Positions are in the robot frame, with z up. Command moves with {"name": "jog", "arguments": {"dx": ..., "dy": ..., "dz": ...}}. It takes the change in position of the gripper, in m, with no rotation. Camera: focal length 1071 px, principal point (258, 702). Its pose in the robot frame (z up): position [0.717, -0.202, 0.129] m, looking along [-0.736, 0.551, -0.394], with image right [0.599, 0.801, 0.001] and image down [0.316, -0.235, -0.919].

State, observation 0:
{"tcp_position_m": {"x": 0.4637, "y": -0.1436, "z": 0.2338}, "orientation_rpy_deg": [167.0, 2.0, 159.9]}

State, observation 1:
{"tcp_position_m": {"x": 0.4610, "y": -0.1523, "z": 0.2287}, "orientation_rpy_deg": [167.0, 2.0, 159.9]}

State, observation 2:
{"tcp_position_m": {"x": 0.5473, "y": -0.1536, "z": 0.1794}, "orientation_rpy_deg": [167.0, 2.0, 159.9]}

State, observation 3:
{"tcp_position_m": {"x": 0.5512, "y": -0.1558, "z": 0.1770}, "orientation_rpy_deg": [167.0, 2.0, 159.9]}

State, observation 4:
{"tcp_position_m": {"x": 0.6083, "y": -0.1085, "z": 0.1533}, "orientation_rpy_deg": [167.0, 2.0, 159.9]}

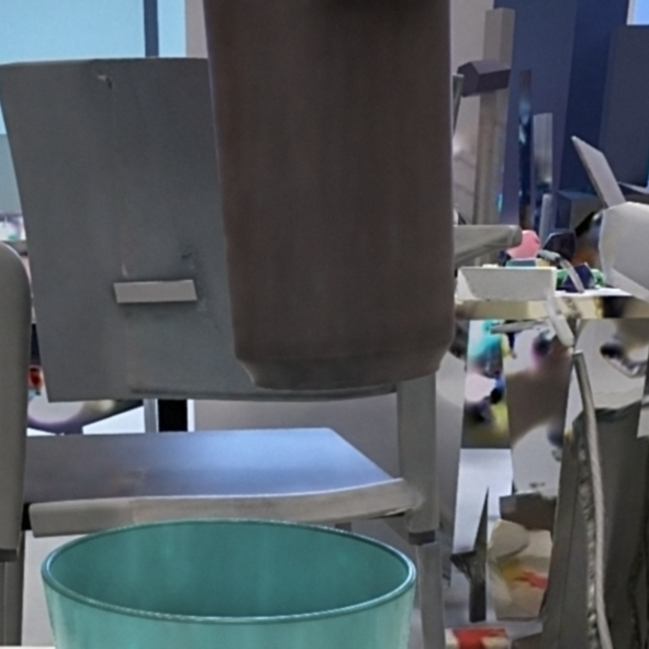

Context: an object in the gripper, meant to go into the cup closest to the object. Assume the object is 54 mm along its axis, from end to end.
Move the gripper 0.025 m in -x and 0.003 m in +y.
{"name": "jog", "arguments": {"dx": -0.0250, "dy": 0.0030, "dz": 0.0000}}

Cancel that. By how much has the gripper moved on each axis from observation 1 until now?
{"x": 0.1473, "y": 0.0438, "z": -0.0754}
